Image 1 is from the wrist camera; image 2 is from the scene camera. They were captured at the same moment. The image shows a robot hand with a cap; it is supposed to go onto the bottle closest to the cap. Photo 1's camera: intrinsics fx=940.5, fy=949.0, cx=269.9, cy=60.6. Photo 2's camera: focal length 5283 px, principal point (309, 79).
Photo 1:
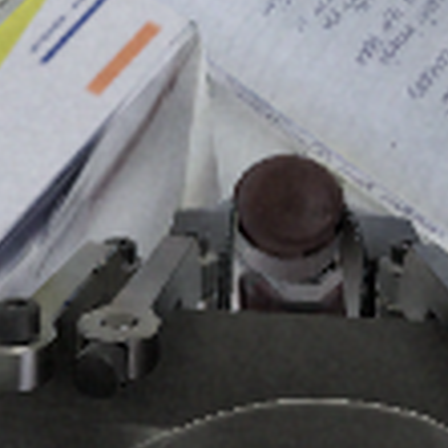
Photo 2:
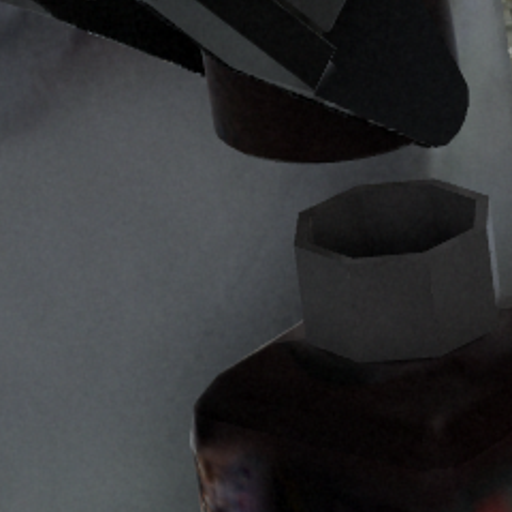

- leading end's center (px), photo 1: (287, 229)
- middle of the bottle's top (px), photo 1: (305, 245)
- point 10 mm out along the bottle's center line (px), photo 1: (307, 228)
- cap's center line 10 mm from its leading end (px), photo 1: (289, 211)
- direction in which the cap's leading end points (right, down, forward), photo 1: [-0.02, 0.57, 0.82]
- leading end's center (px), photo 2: (339, 115)
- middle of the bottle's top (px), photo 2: (392, 220)
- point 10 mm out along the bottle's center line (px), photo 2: (382, 136)
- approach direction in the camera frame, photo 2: [0.12, 0.92, 0.37]
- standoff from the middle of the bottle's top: 11.9 mm
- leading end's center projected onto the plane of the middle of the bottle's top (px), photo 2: (352, 215)
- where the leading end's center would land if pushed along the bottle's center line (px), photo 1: (286, 249)
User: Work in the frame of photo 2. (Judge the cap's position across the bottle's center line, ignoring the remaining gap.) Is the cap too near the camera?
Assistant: No
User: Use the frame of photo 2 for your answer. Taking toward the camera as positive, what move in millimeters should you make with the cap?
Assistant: 2.8 mm
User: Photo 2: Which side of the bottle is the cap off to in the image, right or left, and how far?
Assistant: Left, 4.3 mm
